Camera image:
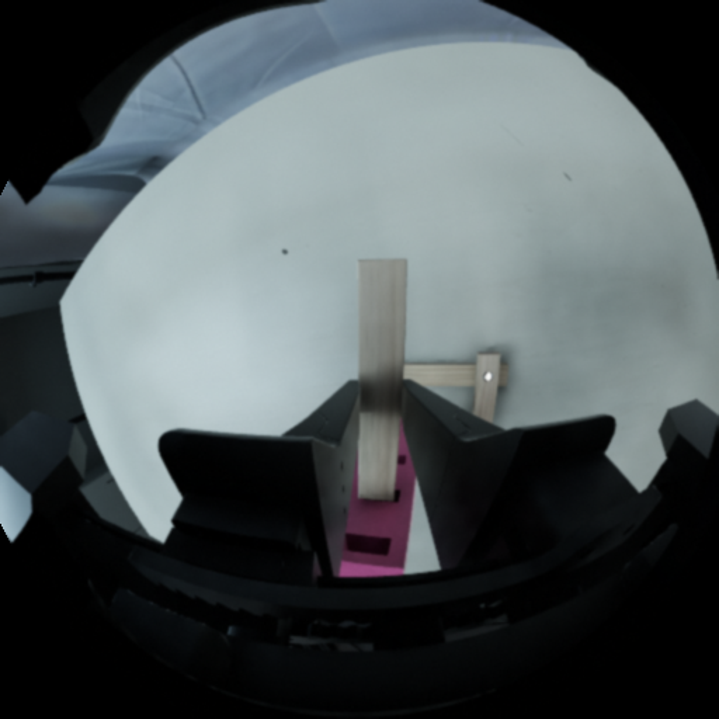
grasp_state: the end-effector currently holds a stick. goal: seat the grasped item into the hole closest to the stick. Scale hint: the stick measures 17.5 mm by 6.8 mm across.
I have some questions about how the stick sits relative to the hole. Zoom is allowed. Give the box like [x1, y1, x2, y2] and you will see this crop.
[290, 360, 450, 520]
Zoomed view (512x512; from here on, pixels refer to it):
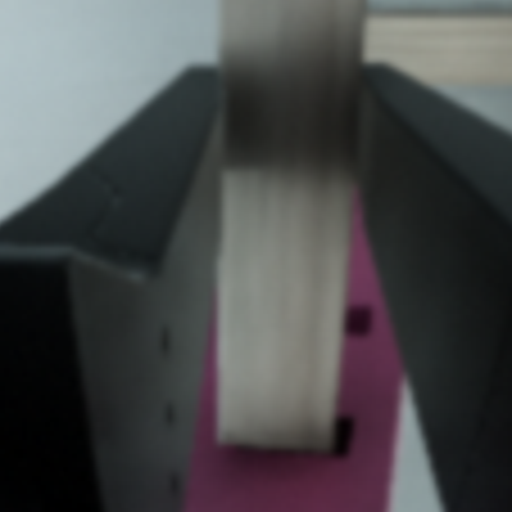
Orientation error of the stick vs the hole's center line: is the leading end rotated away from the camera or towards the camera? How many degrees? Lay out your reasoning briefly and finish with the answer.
If it were straight, the stick would be seen about 48° from end-on
It's seen about 44° from end-on
Its tail end leans 48 - 44 = 4° towards the camera, so its leading end points away from the camera
Answer: away, 4°
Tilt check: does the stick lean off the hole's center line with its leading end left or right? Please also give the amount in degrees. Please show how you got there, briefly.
Leading end at [277, 436]
50 mm back along its center line: [287, 165]
If it were straight, that would be at [260, 154]
The difference has a component of 26.4 px right
At about 7.65 px/mm, that's 26.4 / 7.65 = 3.5 mm
Its tail end leans asin(3.5 / 50) = 4° that way, so its leading end points left
Answer: left, 4°
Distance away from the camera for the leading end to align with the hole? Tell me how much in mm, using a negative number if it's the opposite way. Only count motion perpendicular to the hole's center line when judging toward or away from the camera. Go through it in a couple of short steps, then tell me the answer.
Leading end at [277, 436], hole at [287, 432]
Gap along the axis ≈ 1.1 mm
Pushed straight in, it lands at [277, 441]
Its miss has a component of 8.3 px towards the camera
Scale that way ≈ 3.99 px/mm
Offset = 8.3 / 3.99 = 2.1 mm
Answer: +2.1
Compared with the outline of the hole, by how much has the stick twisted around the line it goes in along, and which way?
Anticlockwise, 8°.
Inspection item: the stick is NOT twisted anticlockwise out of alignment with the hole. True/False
False
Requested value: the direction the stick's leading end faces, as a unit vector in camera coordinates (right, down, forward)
[0.00, 0.96, 0.29]
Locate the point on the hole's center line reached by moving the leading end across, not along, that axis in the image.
[287, 427]
